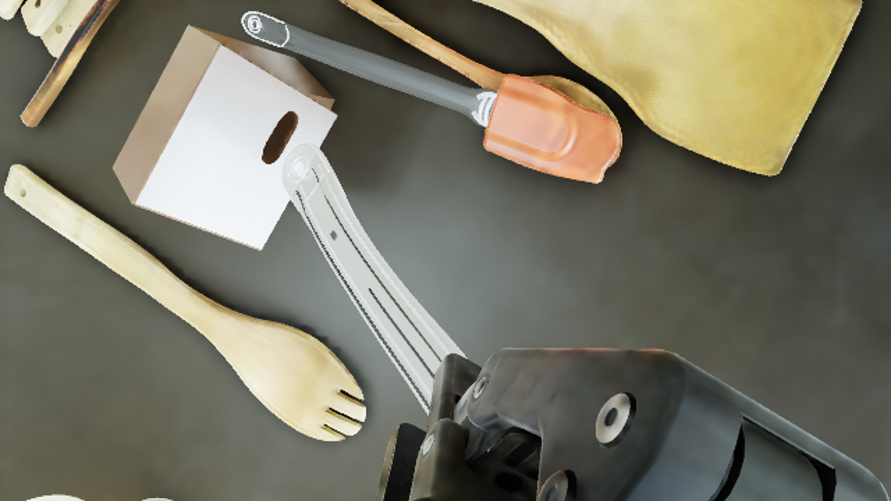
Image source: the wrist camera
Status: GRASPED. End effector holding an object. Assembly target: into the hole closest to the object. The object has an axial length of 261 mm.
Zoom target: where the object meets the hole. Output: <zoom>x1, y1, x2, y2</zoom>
<zoom>220, 60, 440, 280</zoom>
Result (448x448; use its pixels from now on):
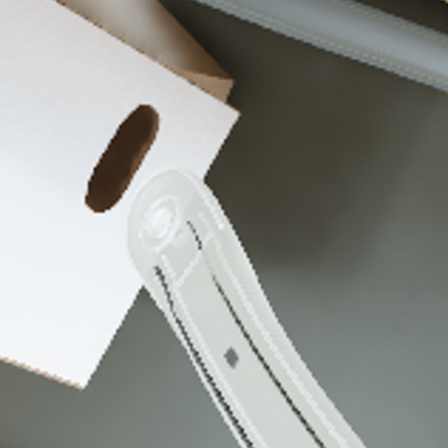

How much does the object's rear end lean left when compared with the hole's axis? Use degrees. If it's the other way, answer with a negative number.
5

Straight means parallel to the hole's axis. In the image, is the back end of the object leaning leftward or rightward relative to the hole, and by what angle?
Leftward, 5°

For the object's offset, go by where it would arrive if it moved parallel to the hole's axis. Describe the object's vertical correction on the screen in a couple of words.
Move it up

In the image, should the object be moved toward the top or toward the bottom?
Top

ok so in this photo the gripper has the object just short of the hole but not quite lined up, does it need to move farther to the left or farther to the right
farther to the left

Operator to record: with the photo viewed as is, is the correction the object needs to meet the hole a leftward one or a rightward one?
Leftward

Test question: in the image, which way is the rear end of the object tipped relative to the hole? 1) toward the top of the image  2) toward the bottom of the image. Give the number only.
2

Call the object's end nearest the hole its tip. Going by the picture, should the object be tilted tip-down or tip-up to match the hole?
tip-down

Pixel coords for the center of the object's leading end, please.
(145, 190)

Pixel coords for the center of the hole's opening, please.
(121, 159)

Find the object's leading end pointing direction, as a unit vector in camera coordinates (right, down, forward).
[-0.48, -0.59, 0.65]

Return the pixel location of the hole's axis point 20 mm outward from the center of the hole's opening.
(158, 187)

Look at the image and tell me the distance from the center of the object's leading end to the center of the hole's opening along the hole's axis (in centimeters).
0.42 cm

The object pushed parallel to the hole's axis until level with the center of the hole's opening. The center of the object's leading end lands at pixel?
(138, 184)
